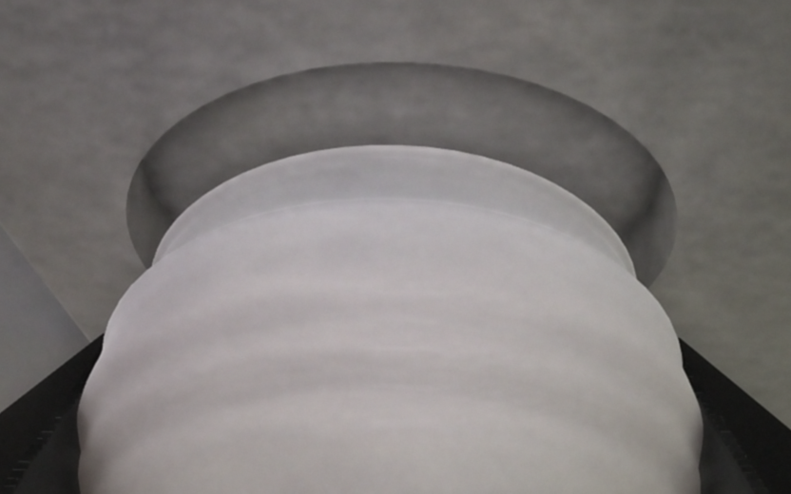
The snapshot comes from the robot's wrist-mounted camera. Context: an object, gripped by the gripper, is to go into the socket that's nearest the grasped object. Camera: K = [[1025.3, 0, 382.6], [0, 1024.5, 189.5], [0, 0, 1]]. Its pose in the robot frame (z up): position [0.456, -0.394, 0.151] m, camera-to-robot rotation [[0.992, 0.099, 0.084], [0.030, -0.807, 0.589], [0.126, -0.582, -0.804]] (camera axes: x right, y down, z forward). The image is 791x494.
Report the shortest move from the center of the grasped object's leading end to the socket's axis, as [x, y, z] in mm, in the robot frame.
[0.6, 0.0, 0.0]

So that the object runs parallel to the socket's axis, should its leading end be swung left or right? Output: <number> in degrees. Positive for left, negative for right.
0

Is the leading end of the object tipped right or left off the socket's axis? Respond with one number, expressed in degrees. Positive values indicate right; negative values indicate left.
0

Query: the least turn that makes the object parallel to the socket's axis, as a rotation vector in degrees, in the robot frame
[5, 0, 0]

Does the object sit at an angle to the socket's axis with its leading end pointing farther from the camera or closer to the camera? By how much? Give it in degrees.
farther, 5°

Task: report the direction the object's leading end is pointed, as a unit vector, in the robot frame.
[0.01, 1.00, -0.09]
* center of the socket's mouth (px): [399, 247]
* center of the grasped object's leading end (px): [392, 304]
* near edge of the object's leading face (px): [396, 138]
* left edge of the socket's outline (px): [131, 240]
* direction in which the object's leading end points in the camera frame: [0.02, -0.75, 0.66]
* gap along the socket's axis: 7.7 mm
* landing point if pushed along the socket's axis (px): [394, 247]
